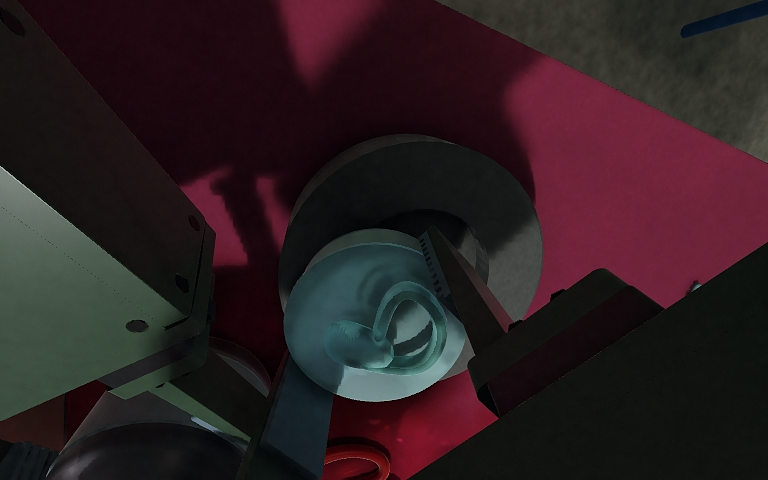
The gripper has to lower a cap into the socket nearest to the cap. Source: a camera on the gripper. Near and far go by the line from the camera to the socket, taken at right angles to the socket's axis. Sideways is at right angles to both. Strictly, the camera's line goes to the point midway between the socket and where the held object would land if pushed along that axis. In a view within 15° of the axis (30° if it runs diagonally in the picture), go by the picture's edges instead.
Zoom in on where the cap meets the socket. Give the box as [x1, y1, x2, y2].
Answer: [200, 80, 570, 450]
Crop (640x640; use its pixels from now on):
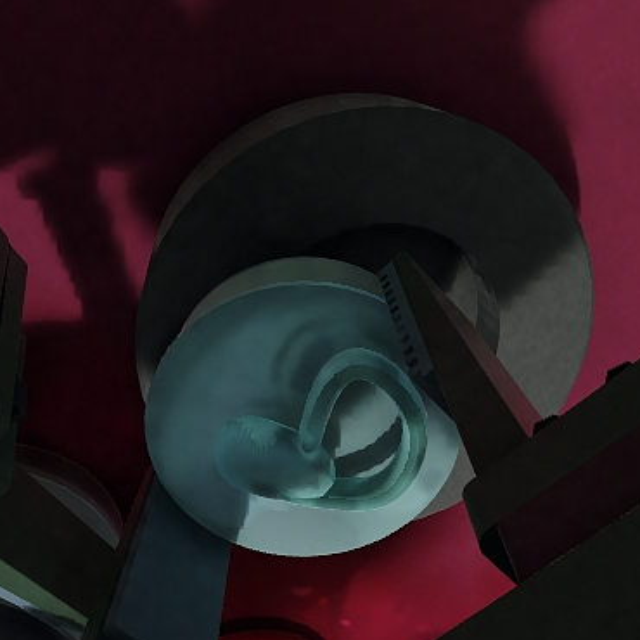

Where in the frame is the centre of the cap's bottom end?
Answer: x=304, y=379

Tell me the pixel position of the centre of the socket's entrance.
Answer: x=377, y=347

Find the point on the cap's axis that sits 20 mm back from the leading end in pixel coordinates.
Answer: x=304, y=426

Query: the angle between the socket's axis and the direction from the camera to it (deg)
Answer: 31

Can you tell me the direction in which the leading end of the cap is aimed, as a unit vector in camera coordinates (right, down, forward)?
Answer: [-0.02, -0.35, 0.94]

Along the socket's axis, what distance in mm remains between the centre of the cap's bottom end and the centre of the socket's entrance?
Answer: 6.9 mm

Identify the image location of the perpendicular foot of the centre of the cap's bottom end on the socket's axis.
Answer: x=384, y=360

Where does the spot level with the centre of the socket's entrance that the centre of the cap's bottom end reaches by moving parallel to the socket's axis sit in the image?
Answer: x=300, y=365

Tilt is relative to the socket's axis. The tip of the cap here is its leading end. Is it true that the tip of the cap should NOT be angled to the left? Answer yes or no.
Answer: no

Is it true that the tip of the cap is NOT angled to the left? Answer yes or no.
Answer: yes

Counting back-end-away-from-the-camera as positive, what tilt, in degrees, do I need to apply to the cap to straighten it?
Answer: 3 degrees

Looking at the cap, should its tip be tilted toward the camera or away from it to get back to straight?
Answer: toward
